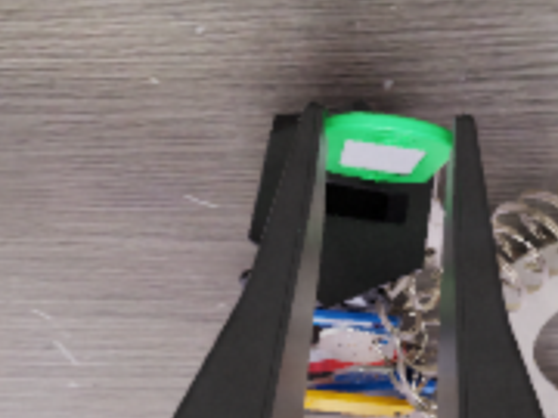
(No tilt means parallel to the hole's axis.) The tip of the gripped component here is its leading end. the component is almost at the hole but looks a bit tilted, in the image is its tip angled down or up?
its tip is angled down.
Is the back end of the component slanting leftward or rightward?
It slants leftward.
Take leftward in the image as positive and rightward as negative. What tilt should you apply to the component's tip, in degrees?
3°
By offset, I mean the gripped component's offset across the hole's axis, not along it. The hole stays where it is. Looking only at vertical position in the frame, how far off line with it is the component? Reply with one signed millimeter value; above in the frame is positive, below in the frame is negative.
+5.2 mm
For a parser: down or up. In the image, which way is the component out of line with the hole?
up
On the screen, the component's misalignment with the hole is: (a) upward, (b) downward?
(a) upward
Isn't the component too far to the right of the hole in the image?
Yes
